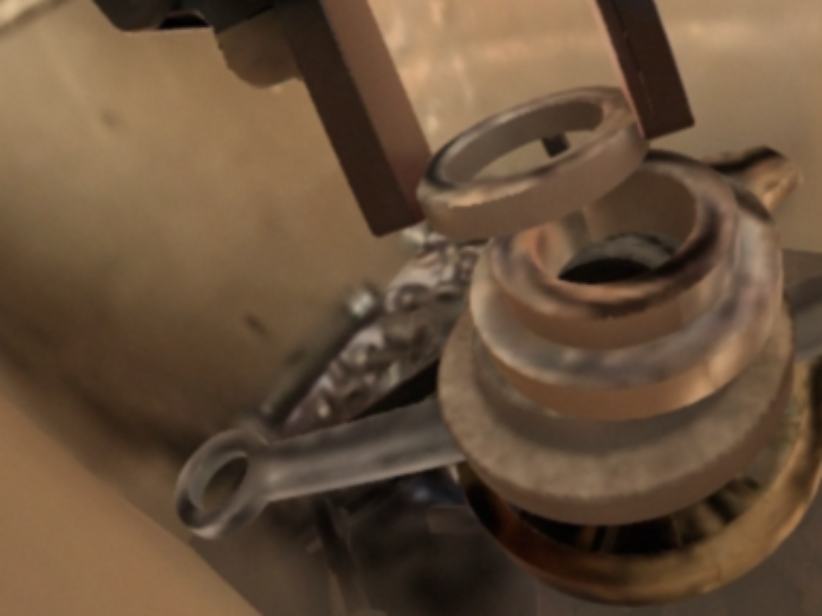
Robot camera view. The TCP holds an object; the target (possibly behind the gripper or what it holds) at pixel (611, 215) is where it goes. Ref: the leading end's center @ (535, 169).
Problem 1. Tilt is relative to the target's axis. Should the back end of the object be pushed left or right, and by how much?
Right, 3°
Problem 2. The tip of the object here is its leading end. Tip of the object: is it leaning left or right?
Right.
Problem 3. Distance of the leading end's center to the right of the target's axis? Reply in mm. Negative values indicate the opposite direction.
-8
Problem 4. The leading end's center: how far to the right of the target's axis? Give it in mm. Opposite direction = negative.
-8
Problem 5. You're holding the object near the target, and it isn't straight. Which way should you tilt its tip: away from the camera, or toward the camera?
away
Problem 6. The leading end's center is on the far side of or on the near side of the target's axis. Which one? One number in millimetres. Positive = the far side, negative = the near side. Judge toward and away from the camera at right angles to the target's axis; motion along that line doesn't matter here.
13
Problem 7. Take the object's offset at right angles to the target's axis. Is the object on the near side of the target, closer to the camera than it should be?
No
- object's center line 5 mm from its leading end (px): (523, 141)
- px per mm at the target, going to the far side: 4.3
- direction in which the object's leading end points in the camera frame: [0.38, 0.80, 0.47]
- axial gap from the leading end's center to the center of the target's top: 3 mm
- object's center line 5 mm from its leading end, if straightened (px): (525, 142)
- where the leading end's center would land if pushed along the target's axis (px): (541, 187)
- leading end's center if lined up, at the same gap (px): (606, 196)
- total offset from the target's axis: 15 mm
